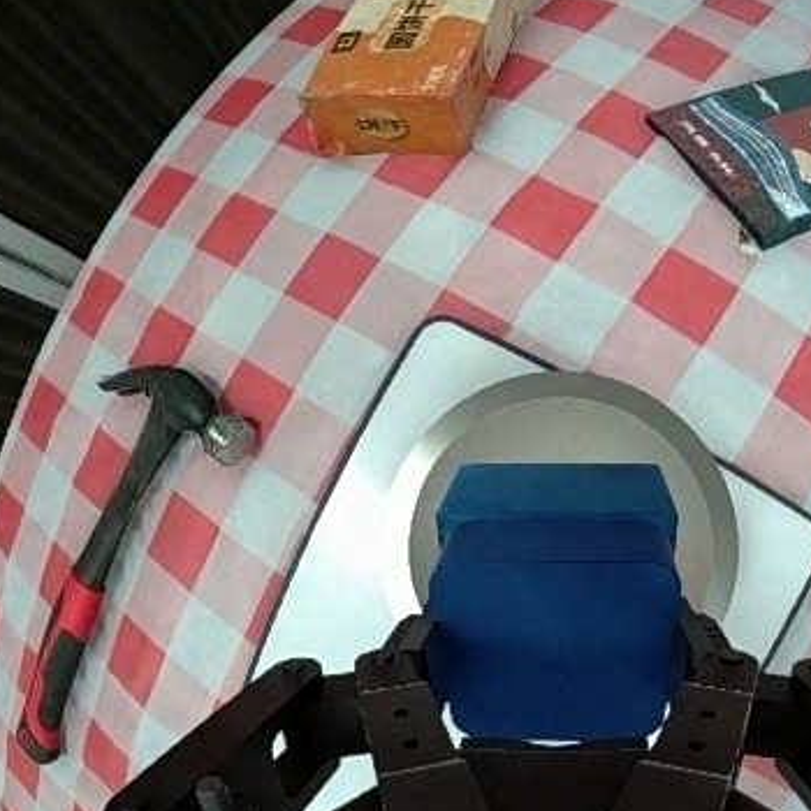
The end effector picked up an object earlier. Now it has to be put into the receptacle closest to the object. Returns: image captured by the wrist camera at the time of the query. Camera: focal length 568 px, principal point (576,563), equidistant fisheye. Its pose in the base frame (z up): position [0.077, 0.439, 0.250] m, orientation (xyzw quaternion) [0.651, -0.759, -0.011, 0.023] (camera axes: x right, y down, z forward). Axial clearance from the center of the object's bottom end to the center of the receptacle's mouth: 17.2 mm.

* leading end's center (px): (560,550)
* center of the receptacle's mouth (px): (559,550)
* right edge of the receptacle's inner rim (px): (713,550)
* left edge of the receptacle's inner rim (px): (407,551)
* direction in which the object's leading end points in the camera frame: [-0.01, -0.51, 0.86]
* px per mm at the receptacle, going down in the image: 2.7
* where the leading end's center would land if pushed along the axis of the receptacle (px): (560,549)
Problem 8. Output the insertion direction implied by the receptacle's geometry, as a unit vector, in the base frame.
[0.00, 0.00, -1.00]
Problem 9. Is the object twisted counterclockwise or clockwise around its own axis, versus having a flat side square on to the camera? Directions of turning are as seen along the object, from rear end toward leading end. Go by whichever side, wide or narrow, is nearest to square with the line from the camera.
counterclockwise
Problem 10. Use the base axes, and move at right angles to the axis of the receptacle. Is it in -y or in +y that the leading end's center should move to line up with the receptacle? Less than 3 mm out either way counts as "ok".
ok
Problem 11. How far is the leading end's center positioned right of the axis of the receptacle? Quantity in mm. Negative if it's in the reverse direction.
0.2
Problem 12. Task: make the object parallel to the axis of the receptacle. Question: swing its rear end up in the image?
yes
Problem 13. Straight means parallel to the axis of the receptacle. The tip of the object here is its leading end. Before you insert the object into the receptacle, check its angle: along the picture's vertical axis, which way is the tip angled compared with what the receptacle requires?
Up
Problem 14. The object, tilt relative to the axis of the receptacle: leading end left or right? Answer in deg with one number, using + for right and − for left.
1
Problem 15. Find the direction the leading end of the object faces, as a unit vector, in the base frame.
[0.46, -0.08, -0.88]
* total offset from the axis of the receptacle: 0.7 mm
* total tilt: 28 deg
